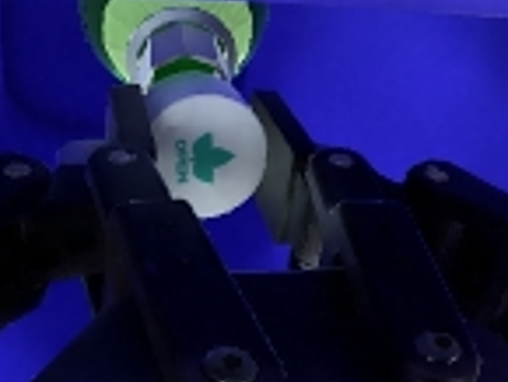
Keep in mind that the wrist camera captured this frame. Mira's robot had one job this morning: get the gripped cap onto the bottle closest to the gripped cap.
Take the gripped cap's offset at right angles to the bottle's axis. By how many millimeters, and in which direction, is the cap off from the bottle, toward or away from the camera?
2.3 mm away from the camera
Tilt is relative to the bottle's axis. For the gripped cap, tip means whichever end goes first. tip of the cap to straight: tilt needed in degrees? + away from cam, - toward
-15°
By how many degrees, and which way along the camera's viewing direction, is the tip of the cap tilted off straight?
15° away from the camera
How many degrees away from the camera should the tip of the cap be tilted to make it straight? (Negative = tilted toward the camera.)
-15°
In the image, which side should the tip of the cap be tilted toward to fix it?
Right
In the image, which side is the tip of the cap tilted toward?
Left
